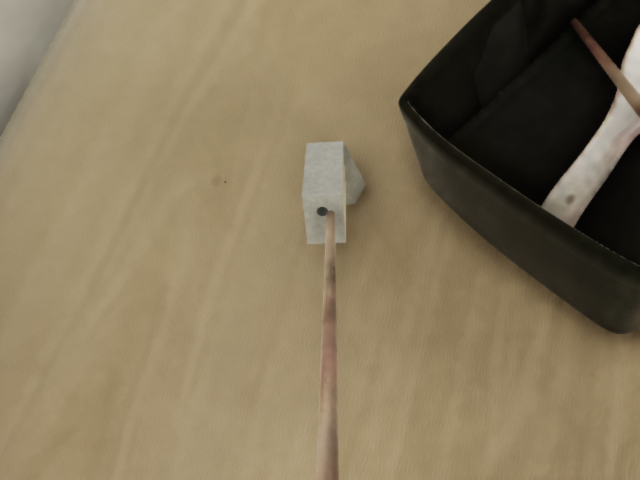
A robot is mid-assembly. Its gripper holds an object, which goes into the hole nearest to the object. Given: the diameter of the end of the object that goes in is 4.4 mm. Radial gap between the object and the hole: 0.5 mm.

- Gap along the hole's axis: 0.5 mm
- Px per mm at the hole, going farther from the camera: 1.7
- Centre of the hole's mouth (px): (322, 211)
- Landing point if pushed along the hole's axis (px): (330, 212)
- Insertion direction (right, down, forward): [0.03, -0.65, 0.76]
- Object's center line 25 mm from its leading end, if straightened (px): (329, 249)
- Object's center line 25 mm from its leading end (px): (330, 243)
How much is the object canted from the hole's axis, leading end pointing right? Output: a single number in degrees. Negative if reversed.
0
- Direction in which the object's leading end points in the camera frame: [0.02, -0.54, 0.84]
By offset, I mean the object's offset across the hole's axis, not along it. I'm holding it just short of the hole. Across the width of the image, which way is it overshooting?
To the right.
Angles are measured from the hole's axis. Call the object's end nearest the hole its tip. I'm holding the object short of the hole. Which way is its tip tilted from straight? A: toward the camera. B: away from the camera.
B
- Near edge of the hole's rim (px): (322, 206)
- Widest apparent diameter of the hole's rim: 12 px
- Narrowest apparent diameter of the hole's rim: 9 px
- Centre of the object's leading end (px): (330, 213)
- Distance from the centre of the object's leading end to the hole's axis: 3.9 mm
